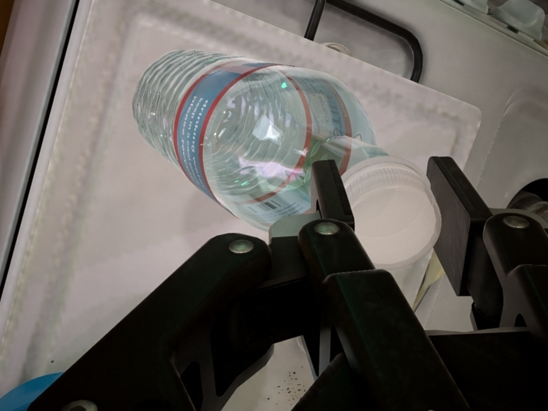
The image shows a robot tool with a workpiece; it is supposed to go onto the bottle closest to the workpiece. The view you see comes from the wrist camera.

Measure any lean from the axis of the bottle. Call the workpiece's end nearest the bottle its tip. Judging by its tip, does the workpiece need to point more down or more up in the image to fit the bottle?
down
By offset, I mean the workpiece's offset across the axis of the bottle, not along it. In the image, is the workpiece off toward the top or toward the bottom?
Bottom
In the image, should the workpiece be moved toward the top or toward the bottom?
Top
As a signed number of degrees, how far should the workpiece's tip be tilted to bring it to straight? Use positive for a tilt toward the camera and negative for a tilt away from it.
+15°
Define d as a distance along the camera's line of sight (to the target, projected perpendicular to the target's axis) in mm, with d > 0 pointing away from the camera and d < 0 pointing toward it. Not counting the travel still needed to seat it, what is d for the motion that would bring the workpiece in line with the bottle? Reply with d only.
3.8
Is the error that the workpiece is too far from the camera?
No
